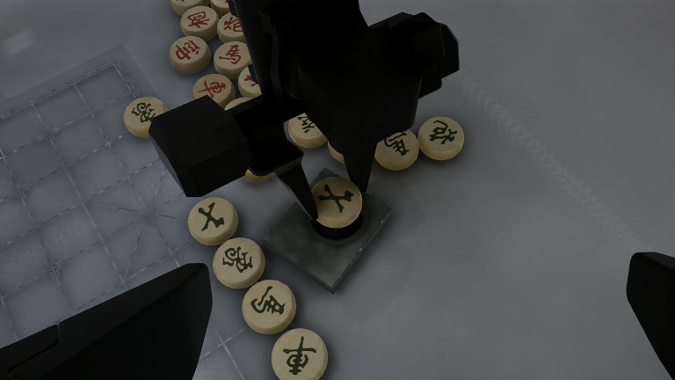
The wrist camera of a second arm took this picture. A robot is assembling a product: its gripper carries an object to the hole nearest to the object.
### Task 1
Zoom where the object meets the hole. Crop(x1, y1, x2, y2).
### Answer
crop(290, 180, 390, 280)
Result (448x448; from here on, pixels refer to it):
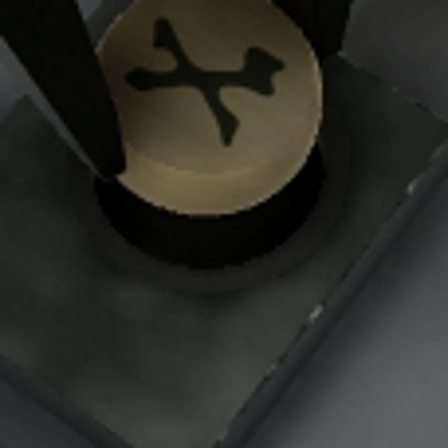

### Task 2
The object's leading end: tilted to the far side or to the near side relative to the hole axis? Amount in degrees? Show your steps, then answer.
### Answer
Leading end at (201, 118)
10 mm back along its center line: (205, 87)
If it were straight, that would be at (198, 88)
The difference has a component of 0.7 px to the far side
At about 5.77 px/mm, that's 0.7 / 5.77 = 0.1 mm
Its top leans asin(0.1 / 10) = 1° that way, so its leading end points to the near side
So: near side, 1°
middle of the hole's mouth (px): (208, 160)
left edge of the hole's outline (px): (91, 172)
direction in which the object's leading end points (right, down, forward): [-0.06, 0.51, 0.86]
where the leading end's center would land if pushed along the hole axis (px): (207, 169)
